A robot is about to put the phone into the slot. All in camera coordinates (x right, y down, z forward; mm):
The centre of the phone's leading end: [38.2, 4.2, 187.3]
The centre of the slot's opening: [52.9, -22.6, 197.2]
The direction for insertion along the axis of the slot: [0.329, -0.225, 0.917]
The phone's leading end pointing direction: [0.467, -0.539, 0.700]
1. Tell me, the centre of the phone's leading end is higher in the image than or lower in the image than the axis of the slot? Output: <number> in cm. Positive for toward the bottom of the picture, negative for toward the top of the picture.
2.37

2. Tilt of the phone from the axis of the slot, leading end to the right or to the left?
Right

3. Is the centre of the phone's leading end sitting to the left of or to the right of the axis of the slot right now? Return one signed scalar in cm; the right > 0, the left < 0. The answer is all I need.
-0.86

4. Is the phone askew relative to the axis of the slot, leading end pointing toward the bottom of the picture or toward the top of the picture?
Up
